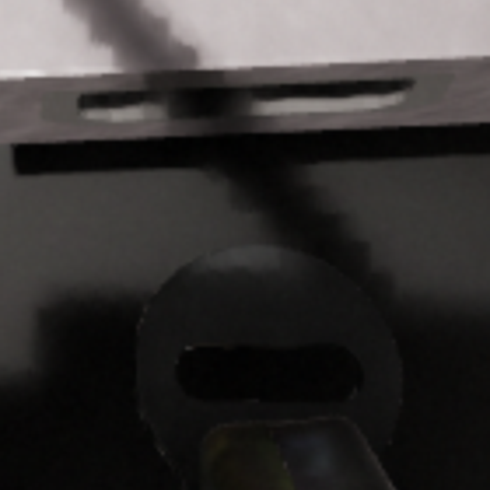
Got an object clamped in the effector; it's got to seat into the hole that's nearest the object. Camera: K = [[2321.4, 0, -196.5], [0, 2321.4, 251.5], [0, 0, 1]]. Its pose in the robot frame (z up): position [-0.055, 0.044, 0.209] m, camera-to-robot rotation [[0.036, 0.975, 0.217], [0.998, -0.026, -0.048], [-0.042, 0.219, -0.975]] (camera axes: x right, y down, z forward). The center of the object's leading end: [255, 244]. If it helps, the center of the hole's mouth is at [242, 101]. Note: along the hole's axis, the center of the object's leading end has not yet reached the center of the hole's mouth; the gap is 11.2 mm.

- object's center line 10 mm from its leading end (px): [265, 366]
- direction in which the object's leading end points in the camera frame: [-0.01, -0.95, 0.30]
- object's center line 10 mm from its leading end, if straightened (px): [266, 367]
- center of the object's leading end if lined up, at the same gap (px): [253, 235]
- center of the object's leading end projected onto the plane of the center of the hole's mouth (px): [244, 111]

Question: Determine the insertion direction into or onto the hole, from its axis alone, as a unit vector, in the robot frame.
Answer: [-0.87, -0.01, -0.49]

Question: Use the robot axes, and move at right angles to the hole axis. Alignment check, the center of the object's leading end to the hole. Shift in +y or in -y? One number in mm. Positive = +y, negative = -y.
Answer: -0.5

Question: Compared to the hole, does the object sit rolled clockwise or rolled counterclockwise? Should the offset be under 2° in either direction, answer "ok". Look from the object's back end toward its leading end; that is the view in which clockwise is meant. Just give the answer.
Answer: clockwise

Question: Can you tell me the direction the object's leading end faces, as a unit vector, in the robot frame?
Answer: [-0.86, 0.00, -0.50]

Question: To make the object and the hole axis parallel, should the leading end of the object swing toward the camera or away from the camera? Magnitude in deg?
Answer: toward, 1°

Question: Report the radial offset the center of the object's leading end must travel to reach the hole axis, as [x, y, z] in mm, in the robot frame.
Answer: [-1.1, -0.5, 2.0]

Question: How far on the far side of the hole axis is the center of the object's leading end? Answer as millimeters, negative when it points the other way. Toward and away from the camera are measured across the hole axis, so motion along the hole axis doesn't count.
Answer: 2.4

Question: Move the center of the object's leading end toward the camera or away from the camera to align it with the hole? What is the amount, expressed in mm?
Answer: toward, 2.4 mm

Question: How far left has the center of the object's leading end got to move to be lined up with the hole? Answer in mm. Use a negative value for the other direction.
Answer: 0.1
